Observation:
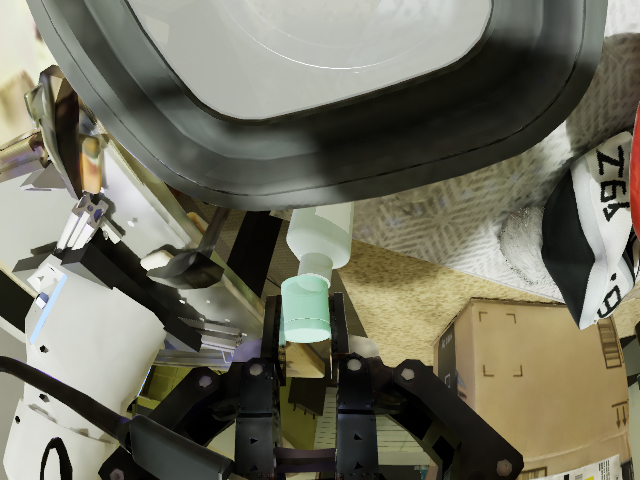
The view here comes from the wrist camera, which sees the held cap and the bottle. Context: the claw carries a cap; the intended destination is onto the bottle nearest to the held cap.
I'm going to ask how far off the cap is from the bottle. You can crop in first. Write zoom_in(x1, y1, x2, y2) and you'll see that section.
zoom_in(250, 240, 380, 370)
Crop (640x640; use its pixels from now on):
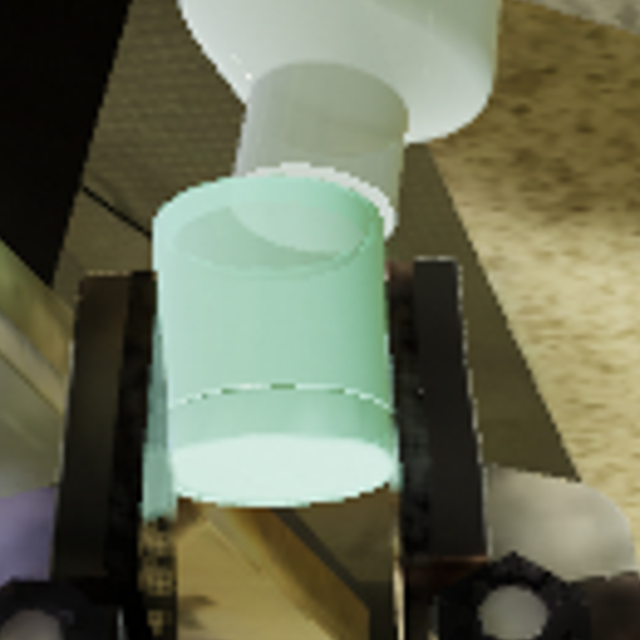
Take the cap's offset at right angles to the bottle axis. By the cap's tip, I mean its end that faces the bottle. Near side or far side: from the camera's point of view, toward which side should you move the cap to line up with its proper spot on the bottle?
Far side
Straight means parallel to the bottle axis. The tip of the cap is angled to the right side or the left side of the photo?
It is angled to the left side.
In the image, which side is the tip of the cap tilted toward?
Left
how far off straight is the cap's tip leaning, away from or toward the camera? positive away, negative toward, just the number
-4°
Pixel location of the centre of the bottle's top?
[311, 210]
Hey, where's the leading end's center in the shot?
[267, 225]
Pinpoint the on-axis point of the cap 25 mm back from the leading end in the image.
[275, 469]
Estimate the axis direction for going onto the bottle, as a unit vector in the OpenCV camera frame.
[0.13, -0.77, 0.63]
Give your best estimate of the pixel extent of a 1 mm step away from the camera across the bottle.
4.9
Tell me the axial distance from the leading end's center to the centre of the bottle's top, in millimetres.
7.5 mm
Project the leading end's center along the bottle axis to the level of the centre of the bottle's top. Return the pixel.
[279, 162]
